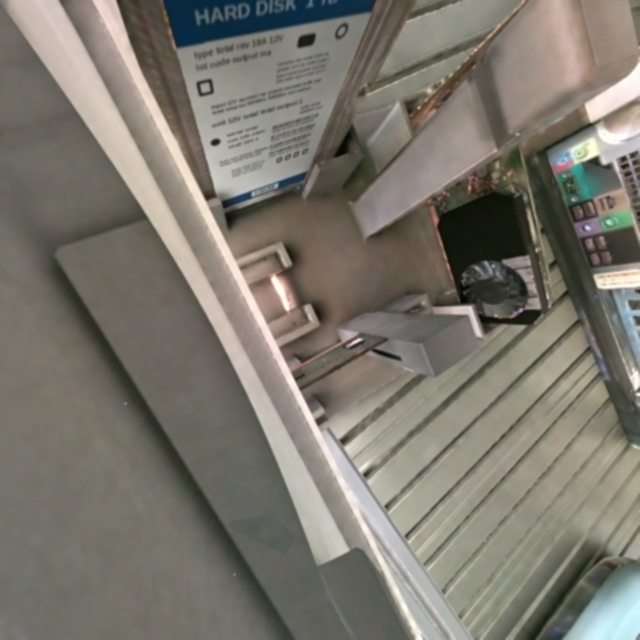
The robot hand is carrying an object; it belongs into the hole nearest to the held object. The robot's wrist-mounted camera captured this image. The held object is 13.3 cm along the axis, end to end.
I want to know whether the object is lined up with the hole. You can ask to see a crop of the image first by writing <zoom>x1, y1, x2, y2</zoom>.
<zoom>270, 260, 440, 430</zoom>
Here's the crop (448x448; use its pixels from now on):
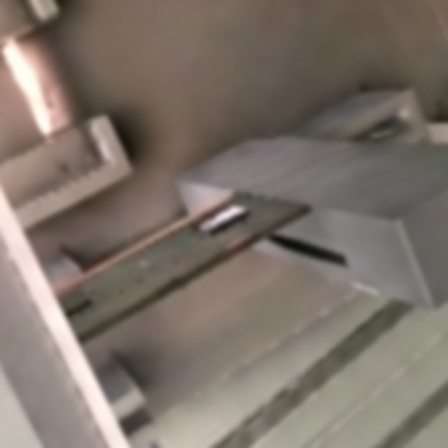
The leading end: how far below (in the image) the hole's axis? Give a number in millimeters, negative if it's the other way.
-12
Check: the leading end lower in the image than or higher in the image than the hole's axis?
higher
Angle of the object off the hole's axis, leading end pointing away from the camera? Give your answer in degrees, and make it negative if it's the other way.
0
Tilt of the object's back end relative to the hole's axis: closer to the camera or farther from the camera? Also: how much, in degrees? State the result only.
0°
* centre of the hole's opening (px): (301, 247)
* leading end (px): (270, 199)
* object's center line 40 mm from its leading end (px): (102, 293)
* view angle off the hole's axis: 67°
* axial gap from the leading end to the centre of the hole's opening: 2 mm
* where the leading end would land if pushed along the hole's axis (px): (276, 196)
